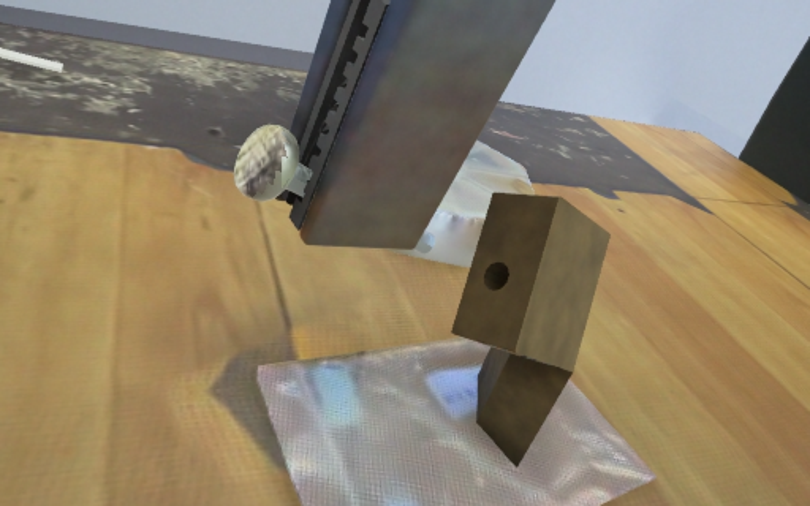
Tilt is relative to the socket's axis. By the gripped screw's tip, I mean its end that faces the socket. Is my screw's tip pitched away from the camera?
Yes.

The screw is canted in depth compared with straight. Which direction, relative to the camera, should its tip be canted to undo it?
Toward the camera

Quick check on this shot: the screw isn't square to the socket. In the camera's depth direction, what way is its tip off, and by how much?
Away from the camera, 4°
